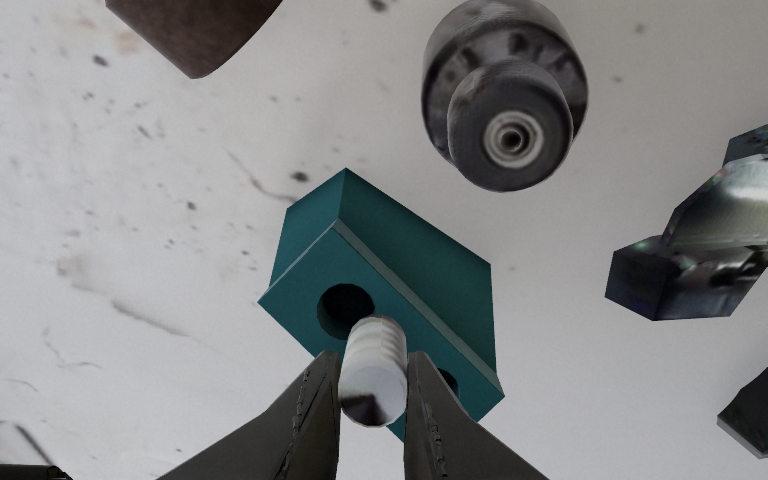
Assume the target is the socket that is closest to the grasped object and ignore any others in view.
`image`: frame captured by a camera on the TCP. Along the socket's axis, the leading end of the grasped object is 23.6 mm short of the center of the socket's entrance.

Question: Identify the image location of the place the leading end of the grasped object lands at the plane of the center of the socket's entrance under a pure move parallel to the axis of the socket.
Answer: (379, 314)
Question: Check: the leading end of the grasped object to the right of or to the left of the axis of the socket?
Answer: right
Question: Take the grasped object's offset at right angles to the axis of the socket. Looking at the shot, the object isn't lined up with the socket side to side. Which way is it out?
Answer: Right
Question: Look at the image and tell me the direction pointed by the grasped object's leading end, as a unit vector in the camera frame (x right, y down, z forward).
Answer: [0.01, -0.12, 0.99]
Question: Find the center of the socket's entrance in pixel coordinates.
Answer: (345, 311)
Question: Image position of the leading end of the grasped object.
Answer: (377, 340)
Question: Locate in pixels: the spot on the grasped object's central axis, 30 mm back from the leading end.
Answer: (373, 382)
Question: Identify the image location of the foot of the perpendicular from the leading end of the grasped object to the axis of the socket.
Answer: (338, 337)
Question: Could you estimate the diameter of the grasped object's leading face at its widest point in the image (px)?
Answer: 58 px
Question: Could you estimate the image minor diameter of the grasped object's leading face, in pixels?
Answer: 55 px
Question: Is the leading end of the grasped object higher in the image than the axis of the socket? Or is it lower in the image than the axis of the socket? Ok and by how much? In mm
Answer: lower, 0.7 mm
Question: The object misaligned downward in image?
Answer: Yes
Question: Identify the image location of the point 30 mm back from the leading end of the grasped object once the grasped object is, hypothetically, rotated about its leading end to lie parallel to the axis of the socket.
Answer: (372, 385)
